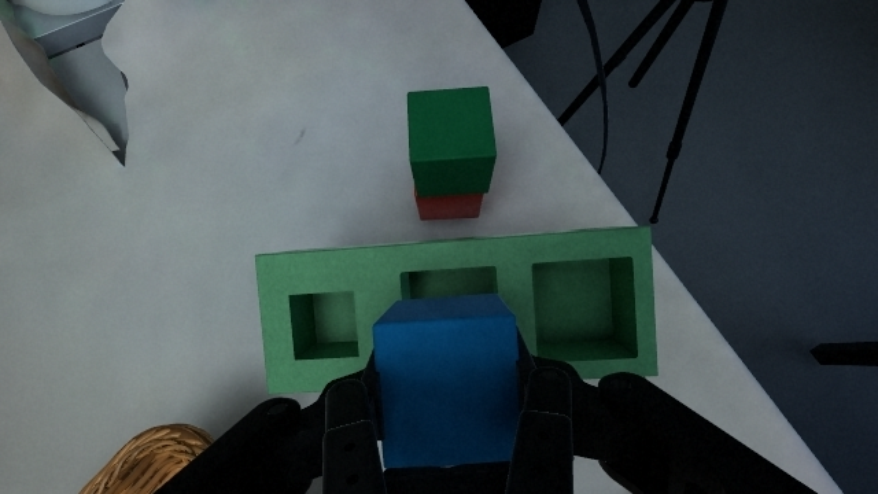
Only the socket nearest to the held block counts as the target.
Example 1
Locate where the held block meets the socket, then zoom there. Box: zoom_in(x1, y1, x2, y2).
zoom_in(320, 204, 610, 494)
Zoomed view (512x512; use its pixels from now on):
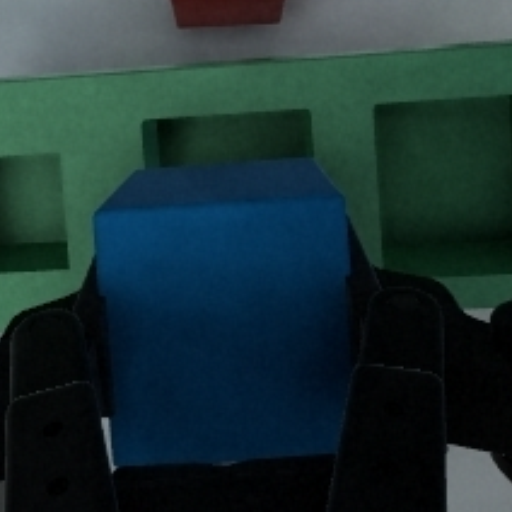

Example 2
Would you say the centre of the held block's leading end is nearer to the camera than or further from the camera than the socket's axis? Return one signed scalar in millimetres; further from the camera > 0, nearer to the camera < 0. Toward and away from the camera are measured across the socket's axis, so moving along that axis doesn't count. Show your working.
Leading end at (230, 256), socket at (231, 201)
Gap along the axis ≈ 16.0 mm
Pushed straight in, it lands at (231, 238)
Its miss has a component of 36.2 px further from the camera
Scale that way ≈ 3.39 px/mm
Offset = 36.2 / 3.39 = 10.7 mm
=> +10.7

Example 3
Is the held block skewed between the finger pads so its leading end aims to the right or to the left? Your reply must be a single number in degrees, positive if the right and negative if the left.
+1

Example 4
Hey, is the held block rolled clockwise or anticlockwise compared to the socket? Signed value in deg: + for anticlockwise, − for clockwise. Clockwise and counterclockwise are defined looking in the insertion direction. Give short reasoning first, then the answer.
Across its leading end, its midline runs from (140, 262) to (321, 250)
Matched to the socket, that would run from (140, 261) to (321, 250)
So it's rolled about 0°
=> 0

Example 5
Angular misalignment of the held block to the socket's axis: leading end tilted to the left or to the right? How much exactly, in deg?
1 degree left

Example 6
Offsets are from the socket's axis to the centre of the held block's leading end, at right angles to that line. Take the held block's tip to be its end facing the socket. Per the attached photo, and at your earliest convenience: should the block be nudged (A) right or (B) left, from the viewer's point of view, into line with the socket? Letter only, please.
B

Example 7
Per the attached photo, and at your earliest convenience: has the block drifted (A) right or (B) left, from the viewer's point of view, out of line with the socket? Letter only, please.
A

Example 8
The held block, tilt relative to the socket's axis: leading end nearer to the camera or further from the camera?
Further

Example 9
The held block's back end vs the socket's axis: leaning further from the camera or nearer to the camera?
Nearer

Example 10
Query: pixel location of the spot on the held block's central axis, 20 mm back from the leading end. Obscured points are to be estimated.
(229, 281)

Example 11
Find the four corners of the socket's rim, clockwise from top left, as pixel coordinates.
(140, 119), (310, 108), (322, 283), (154, 292)

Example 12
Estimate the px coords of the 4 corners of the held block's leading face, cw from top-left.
(132, 168), (314, 155), (328, 343), (147, 354)

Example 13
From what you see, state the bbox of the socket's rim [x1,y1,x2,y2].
[140, 108, 322, 292]

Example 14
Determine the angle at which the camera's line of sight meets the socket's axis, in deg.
14

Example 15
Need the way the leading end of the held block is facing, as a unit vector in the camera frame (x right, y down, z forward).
[0.04, -0.02, 1.00]

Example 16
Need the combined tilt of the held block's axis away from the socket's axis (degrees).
2
